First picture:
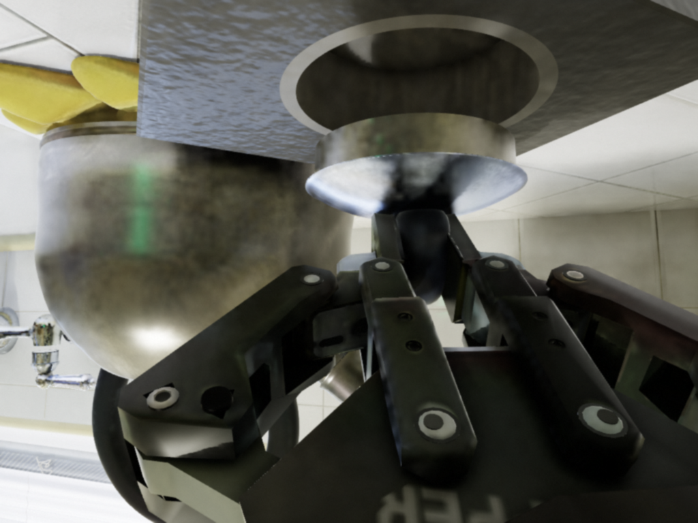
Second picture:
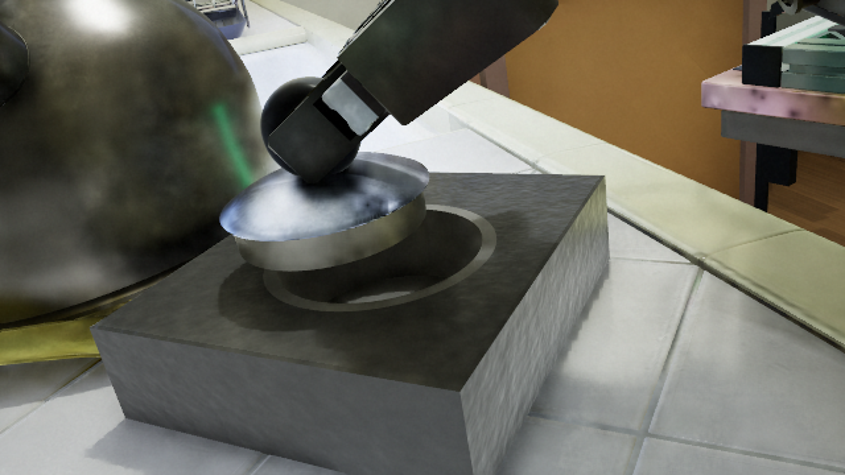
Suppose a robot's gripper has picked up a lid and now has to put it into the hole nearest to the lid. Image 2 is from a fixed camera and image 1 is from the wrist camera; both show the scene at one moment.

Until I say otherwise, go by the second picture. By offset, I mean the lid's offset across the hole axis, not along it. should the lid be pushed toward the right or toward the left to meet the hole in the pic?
toward the right
